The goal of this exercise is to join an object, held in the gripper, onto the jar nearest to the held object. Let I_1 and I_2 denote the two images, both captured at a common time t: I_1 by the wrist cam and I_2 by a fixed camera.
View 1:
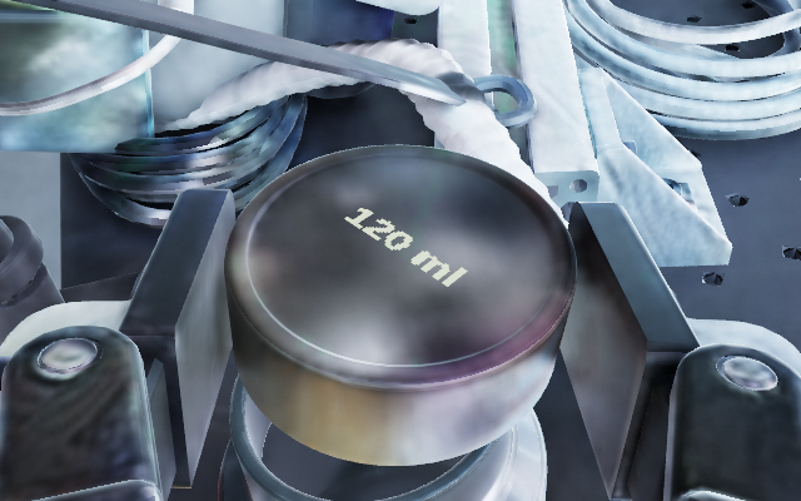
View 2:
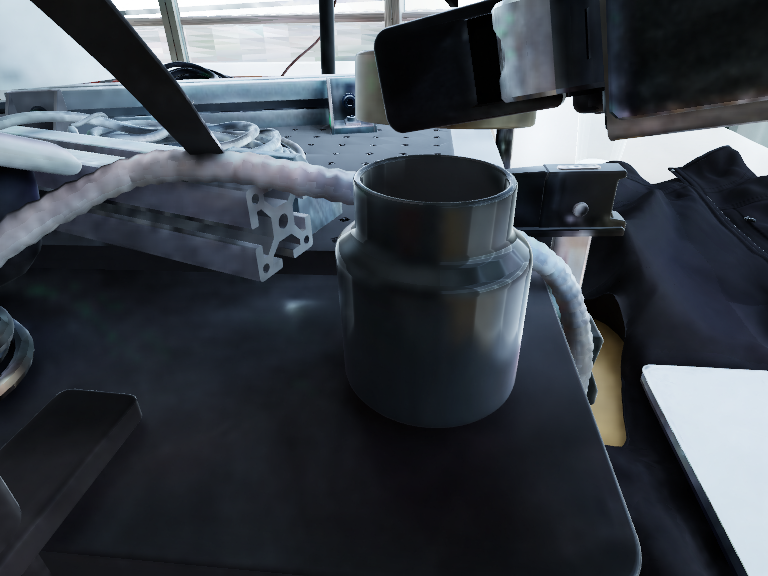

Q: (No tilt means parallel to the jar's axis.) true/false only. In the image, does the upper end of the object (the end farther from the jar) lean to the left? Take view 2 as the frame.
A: false
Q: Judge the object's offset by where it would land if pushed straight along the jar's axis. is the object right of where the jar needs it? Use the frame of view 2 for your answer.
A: yes
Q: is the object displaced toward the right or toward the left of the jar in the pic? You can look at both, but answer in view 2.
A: toward the right
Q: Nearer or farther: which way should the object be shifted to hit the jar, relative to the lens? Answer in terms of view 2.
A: Nearer
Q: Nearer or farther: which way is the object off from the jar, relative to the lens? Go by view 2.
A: Farther
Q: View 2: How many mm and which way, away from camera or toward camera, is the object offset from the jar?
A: 5.3 mm away from the camera.
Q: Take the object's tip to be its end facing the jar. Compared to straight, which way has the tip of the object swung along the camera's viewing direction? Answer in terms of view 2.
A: Toward the camera
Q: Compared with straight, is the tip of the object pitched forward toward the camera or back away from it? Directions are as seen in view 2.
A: The tip is pitched forward toward the camera.
